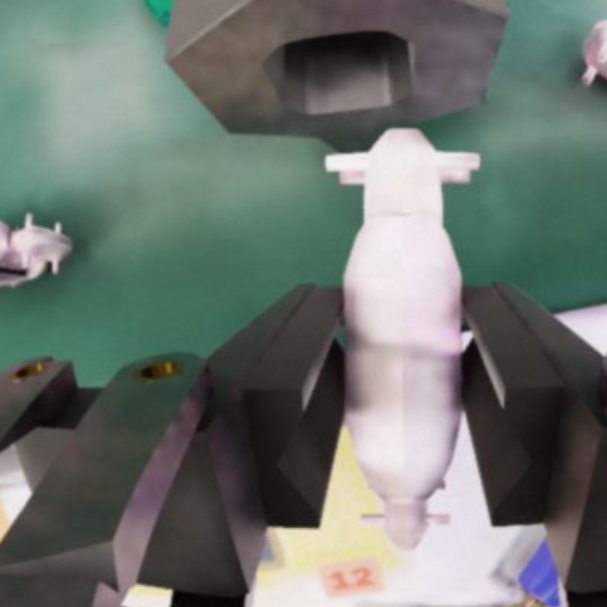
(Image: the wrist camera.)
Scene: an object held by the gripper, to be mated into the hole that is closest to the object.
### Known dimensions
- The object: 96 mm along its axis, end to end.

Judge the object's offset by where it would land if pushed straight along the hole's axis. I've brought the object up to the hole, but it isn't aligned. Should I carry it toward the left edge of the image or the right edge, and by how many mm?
The left edge, 12.3 mm
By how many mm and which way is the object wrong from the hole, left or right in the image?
12.3 mm right
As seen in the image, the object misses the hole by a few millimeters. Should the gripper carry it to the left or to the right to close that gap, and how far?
To the left, 12.3 mm
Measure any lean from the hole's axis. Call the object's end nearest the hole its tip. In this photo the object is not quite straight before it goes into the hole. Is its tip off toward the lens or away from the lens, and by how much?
Toward the lens, 10°
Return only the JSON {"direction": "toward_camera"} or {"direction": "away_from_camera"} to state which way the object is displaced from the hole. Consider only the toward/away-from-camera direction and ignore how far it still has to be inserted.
{"direction": "away_from_camera"}
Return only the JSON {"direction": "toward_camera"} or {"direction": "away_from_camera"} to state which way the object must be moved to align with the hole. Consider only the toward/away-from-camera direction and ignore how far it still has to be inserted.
{"direction": "toward_camera"}
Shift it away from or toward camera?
Toward
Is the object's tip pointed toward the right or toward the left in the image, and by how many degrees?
Toward the right, 5°
